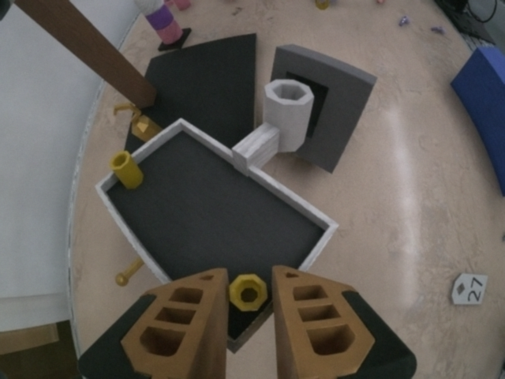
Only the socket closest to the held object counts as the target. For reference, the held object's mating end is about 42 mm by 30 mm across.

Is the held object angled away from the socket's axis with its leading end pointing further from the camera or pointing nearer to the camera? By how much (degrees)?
12 degrees nearer

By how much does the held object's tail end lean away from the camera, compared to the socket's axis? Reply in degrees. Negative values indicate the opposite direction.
12

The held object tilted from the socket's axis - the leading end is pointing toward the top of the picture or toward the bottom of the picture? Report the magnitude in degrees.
1 degree up

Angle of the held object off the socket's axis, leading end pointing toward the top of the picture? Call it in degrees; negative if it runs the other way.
1

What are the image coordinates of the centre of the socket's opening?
(300, 105)

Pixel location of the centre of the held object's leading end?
(297, 107)

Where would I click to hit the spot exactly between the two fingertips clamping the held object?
(248, 276)

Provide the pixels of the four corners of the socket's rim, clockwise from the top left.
(286, 71), (329, 87), (311, 138), (275, 121)

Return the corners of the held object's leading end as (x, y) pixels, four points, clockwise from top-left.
(291, 78), (311, 87), (301, 132), (285, 123)

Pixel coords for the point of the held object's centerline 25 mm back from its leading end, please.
(277, 122)

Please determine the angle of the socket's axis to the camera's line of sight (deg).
31

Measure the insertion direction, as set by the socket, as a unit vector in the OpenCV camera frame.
[0.56, -0.59, 0.58]

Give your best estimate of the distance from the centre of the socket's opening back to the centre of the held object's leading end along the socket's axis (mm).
5.2

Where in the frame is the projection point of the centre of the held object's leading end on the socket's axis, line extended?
(297, 107)
